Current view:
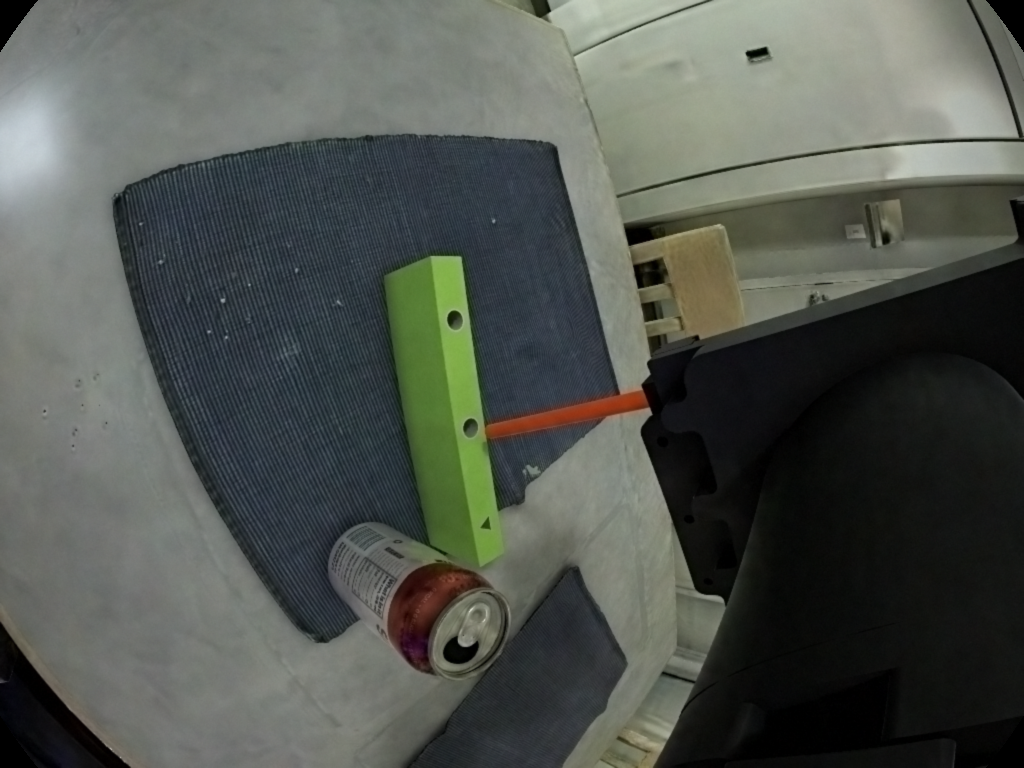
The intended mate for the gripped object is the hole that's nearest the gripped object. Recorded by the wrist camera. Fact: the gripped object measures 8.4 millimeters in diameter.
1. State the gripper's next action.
Swing the gripped object's tail end 12° toward the bottom of the picture and 4° to the far side, pivoting on its leading end. Move the gripped object 2 mm to the far side. Then guide it straight in.
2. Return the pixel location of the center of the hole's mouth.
(470, 428)
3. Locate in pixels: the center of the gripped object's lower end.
(489, 431)
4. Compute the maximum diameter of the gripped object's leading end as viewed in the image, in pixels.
14
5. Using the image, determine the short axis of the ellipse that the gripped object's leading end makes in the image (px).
10
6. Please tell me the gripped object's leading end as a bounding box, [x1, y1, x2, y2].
[484, 424, 495, 438]
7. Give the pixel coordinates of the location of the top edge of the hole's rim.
(471, 418)
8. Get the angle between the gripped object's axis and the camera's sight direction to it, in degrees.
41
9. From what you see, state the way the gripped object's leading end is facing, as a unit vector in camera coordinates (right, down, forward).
[-0.68, 0.21, 0.71]
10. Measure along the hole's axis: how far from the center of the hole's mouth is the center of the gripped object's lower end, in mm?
20 mm
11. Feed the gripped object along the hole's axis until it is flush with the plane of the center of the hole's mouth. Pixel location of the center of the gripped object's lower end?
(468, 429)
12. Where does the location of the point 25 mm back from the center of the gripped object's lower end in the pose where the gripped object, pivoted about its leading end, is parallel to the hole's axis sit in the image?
(520, 435)
